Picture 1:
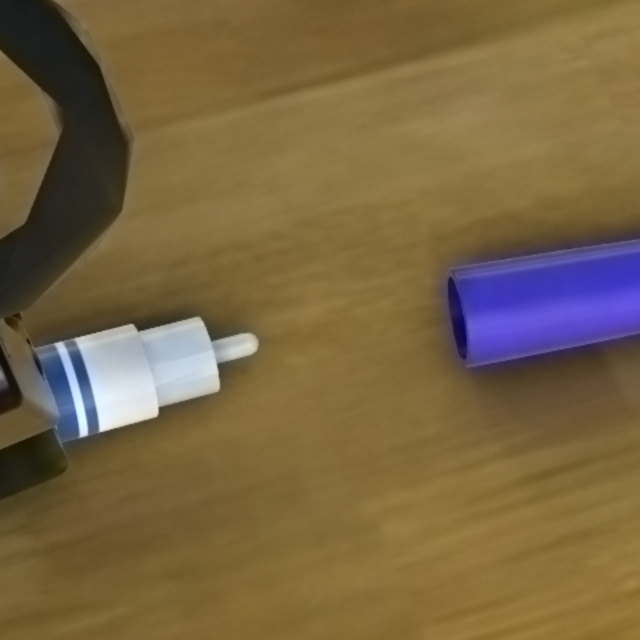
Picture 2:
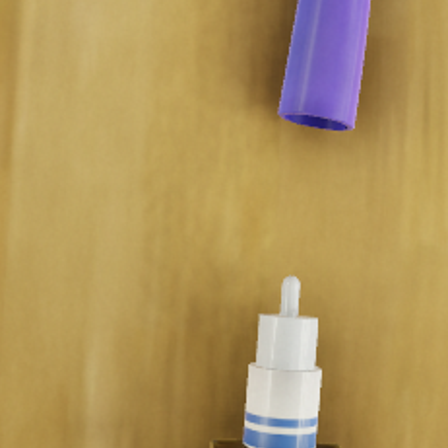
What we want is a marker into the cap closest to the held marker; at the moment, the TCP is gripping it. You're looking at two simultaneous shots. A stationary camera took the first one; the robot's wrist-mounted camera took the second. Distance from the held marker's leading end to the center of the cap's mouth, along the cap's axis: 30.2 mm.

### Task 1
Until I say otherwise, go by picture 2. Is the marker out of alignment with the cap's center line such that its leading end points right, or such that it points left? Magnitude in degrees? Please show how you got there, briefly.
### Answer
Leading end at (291, 275)
30 mm back along its center line: (280, 431)
If it were straight, that would be at (260, 428)
The difference has a component of 20.1 px right
At about 5.14 px/mm, that's 20.1 / 5.14 = 3.9 mm
Its tail end leans asin(3.9 / 30) = 7° that way, so its leading end points left
So: Left, 7 degrees

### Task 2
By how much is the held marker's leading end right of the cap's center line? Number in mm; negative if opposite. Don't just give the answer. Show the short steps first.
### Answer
Leading end at (291, 275), cap at (315, 122)
Gap along the axis ≈ 30.2 mm
Pushed straight in, it lands at (319, 120)
Its miss has a component of 3.2 px right
Scale that way ≈ 5.17 px/mm
Offset = 3.2 / 5.17 = 0.6 mm
So: 0.6

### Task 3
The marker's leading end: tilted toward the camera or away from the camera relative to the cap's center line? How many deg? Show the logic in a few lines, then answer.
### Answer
If it were straight, the marker would be seen about 91° from end-on
It's seen about 91° from end-on
Its tail end leans 91 - 91 = 0°
So: 0 degrees

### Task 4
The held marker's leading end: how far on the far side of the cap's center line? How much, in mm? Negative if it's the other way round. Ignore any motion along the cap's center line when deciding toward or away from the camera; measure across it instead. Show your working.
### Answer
Picture 2: leading end at (291, 275), cap at (315, 122)
Picture 1: leading end at (258, 341), cap at (457, 318)
Let g be the gap along the axis, d the offset away from picture 2's camera, and s the offset to the right in picture 2
s ≈ 0.6 mm
In picture 2 it looks 29.3 mm out along the axis: 0.99 g + 0.17 d = 29.3
In picture 1 it looks -1.8 mm across the axis (down is positive): 0.76 d + 0.65 s = -1.8
Solving: g = 30.1 mm, d = -2.9 mm
So: -2.9
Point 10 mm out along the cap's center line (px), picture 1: (392, 329)
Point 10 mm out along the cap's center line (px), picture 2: (307, 172)
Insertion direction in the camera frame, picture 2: [0.18, -0.98, -0.11]
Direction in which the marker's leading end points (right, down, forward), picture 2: [0.05, -1.00, -0.08]
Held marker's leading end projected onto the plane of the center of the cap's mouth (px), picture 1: (457, 305)
